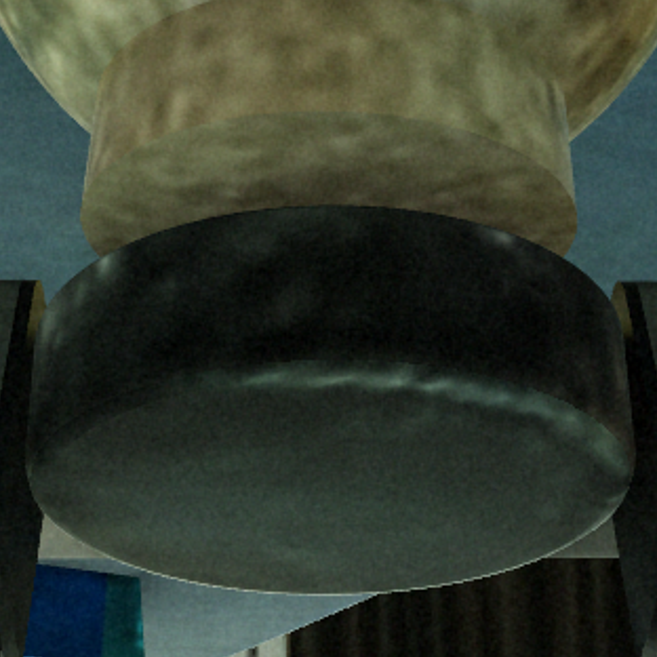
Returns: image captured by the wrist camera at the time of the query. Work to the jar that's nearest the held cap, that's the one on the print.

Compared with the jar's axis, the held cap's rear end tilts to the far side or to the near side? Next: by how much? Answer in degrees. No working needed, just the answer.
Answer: Near side, 7°
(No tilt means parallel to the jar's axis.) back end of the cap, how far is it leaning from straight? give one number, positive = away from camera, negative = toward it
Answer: -7°
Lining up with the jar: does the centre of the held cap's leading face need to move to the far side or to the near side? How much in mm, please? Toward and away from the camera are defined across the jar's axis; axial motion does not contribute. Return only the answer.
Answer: Near side, 7.2 mm
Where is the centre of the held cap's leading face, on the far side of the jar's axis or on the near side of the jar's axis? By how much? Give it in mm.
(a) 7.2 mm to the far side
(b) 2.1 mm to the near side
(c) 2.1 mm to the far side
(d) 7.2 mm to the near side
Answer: a
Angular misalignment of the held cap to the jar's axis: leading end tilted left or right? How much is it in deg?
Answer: Left, 1°
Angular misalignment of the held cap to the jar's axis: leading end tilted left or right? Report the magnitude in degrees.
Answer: Left, 1°
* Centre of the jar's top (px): (329, 234)
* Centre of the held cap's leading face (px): (329, 361)
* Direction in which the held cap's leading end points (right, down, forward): [-0.01, -0.89, 0.46]
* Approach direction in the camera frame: [0.01, -0.94, 0.35]
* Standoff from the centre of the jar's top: 12.3 mm
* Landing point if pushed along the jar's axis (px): (330, 261)
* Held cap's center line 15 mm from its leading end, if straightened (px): (327, 491)
